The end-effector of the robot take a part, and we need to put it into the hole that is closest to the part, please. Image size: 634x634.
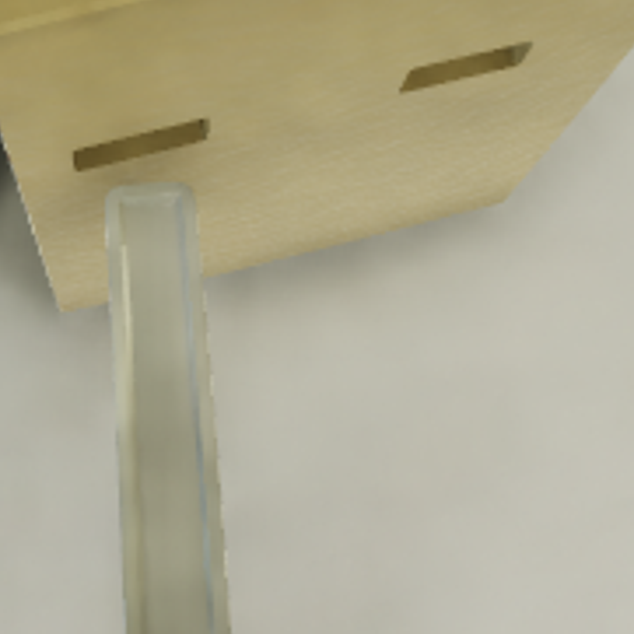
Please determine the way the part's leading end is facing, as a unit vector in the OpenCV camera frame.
[-0.05, -0.97, 0.23]
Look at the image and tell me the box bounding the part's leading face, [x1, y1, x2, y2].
[103, 179, 194, 194]
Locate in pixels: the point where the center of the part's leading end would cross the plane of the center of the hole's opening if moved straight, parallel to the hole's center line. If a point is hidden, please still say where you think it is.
[141, 159]
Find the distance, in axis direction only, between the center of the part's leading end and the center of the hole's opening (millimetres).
3 mm
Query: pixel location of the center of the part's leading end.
[149, 187]
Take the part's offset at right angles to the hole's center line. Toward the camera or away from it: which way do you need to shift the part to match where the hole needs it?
Toward
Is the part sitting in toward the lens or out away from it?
out
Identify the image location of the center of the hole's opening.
[141, 145]
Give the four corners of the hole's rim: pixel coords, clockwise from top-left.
[71, 150], [210, 116], [207, 140], [75, 172]
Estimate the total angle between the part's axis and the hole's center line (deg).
10.6°
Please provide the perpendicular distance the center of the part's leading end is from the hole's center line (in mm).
5 mm
